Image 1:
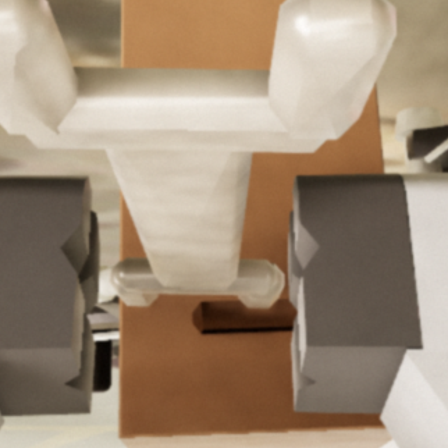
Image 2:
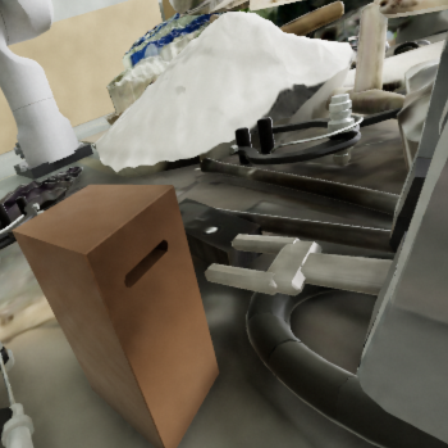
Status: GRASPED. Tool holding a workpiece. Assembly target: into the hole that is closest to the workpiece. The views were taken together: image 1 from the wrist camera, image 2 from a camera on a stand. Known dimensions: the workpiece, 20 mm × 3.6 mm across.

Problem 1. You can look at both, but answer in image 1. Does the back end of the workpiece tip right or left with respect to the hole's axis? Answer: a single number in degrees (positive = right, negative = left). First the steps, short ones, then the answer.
Leading end at [198, 293]
50 mm back along its center line: [189, 223]
If it were straight, that would be at [186, 170]
The difference has a component of 3.9 px right
At about 11.74 px/mm, that's 3.9 / 11.74 = 0.3 mm
Its back end leans asin(0.3 / 50) = 0° that way
Final answer: 0

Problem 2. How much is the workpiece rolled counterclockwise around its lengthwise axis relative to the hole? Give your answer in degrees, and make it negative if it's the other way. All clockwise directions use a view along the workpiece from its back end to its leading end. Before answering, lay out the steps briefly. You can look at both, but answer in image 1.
Across its leading end, its midline runs from [119, 292] to [277, 294]
Matched to the hole, that would run from [119, 296] to [277, 290]
So it's rolled about 3° clockwise
Final answer: -3

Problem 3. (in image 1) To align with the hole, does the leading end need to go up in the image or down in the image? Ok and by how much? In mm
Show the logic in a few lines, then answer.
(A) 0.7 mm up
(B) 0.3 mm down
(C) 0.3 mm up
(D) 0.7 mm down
Leading end at [198, 293], hole at [266, 315]
Gap along the axis ≈ 17.9 mm
Pushed straight in, it lands at [201, 320]
Its miss has a component of 5.2 px down in the image
Scale that way ≈ 7.21 px/mm
Offset = 5.2 / 7.21 = 0.7 mm
Final answer: A

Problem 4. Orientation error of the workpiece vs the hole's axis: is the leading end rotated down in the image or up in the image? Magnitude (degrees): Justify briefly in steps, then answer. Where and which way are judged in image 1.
Leading end at [198, 293]
50 mm back along its center line: [189, 223]
If it were straight, that would be at [186, 170]
The difference has a component of 52.1 px down in the image
At about 11.37 px/mm, that's 52.1 / 11.37 = 4.6 mm
Its back end leans asin(4.6 / 50) = 5° that way, so its leading end points up in the image
Final answer: 5 deg up

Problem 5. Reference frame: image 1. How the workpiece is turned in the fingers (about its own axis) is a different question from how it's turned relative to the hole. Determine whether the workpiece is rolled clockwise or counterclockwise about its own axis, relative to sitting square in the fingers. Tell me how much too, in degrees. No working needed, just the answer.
1 deg clockwise

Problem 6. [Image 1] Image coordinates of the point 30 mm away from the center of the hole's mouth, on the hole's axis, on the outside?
[275, 265]

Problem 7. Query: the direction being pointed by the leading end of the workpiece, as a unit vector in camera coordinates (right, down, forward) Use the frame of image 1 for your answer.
[-0.01, 0.34, 0.94]

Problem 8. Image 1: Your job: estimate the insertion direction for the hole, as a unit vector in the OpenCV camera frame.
[0.00, 0.42, 0.91]

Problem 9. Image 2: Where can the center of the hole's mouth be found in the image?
[147, 262]

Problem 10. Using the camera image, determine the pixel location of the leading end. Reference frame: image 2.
[221, 255]

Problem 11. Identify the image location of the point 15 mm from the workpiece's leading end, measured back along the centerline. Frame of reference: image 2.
[286, 264]

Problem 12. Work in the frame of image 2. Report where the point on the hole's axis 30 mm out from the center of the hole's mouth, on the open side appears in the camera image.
[258, 293]

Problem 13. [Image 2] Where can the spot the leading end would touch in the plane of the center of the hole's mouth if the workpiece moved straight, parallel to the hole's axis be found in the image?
[165, 244]

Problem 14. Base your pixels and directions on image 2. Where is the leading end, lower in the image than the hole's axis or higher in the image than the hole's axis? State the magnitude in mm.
6.5 mm higher

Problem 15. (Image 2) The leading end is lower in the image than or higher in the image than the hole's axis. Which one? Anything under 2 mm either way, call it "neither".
higher
